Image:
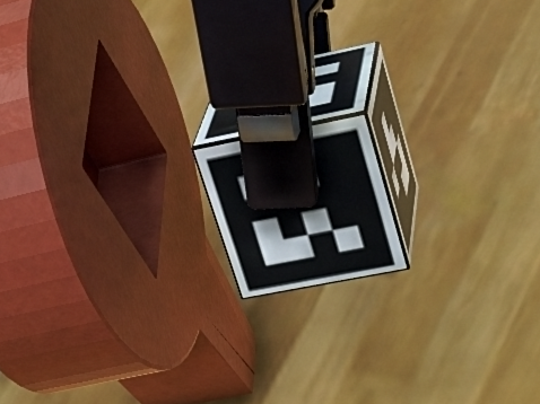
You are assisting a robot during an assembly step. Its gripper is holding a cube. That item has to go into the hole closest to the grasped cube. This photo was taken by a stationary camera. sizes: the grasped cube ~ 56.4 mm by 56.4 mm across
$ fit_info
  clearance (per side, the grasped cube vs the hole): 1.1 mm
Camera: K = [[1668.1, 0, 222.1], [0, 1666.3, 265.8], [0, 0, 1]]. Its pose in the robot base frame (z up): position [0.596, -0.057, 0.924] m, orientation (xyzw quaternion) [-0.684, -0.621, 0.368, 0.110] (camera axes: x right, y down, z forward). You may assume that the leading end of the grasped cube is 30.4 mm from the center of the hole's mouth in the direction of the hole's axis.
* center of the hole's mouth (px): [127, 159]
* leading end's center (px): [228, 185]
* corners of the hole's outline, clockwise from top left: [98, 38], [167, 153], [156, 280], [81, 166]
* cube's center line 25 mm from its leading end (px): [301, 171]
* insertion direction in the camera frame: [-0.93, 0.21, 0.31]
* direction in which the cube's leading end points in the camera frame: [-0.95, 0.18, 0.27]
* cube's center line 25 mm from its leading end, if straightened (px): [300, 169]
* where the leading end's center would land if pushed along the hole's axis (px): [145, 205]

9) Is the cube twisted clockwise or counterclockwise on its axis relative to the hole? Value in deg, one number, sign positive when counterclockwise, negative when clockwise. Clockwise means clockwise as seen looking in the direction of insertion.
-21

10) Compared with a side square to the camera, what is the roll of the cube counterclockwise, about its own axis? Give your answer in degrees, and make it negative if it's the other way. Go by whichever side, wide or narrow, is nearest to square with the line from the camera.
25

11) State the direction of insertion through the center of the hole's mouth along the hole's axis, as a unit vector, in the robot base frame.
[0.00, -1.00, 0.00]

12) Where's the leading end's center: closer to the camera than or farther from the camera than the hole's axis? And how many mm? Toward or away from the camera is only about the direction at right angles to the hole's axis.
5.8 mm farther

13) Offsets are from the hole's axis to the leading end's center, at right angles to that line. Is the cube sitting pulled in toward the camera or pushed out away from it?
Pushed out away from the camera, 5.8 mm.

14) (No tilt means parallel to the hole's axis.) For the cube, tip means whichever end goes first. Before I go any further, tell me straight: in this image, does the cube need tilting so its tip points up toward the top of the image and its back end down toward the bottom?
No

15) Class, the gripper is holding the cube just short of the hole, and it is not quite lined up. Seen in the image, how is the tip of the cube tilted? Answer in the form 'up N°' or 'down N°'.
up 2°

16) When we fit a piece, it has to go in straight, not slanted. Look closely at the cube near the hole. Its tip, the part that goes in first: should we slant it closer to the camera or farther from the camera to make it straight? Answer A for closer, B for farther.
B

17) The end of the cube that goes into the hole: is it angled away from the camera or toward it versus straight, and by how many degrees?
Toward the camera, 2°
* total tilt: 3 degrees
